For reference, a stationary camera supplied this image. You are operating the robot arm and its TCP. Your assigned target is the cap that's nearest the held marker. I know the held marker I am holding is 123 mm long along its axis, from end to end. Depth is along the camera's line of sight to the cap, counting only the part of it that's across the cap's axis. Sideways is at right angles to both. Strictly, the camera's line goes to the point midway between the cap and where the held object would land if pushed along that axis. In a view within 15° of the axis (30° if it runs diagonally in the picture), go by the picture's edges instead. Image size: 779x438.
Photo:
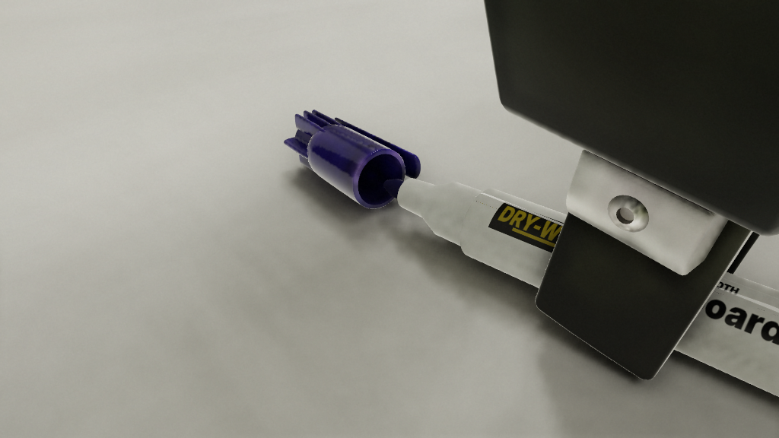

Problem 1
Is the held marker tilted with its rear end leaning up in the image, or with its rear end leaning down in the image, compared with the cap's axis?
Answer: up
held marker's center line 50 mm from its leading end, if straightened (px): (547, 279)
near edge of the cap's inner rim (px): (362, 169)
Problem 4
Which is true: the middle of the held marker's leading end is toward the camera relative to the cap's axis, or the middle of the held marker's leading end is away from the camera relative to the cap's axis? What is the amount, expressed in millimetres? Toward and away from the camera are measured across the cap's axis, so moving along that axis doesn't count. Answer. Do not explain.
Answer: 0 mm
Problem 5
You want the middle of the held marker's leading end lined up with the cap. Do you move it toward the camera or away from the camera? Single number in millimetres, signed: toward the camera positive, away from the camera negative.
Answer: 0
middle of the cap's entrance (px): (380, 179)
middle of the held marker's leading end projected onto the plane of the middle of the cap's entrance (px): (379, 180)
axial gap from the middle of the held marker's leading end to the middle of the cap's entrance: 2 mm
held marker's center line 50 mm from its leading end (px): (577, 261)
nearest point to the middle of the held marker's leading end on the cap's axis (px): (386, 183)
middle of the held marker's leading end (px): (384, 183)
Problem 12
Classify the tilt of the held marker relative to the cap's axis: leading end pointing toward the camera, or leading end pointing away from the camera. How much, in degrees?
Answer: toward, 8.3 deg
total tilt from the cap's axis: 10.5 deg
